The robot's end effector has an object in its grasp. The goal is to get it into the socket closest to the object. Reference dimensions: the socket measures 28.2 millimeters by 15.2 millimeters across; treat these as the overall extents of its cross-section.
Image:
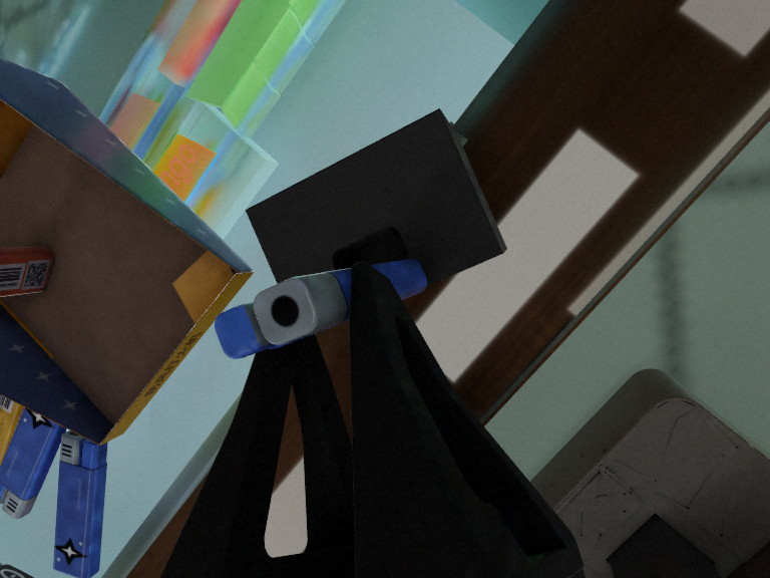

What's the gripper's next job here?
Tilt the object's rear end 5° to the right, pivoting on its leading end. Shift the object 11.3 mm to the left and 9.0 mm toward the top of the picture. Then guide it straight in.
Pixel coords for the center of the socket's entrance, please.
[369, 257]
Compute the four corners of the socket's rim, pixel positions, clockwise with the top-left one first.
[328, 253], [395, 222], [411, 260], [344, 290]
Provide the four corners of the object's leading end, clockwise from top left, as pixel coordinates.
[354, 282], [417, 255], [431, 288], [367, 313]
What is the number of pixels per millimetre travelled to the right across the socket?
2.6
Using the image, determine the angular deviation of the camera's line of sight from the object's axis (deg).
20°
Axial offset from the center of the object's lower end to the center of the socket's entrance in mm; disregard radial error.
11.3 mm
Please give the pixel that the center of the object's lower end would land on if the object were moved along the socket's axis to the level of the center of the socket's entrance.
[399, 282]
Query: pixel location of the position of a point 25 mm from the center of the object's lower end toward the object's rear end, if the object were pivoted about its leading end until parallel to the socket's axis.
[372, 293]
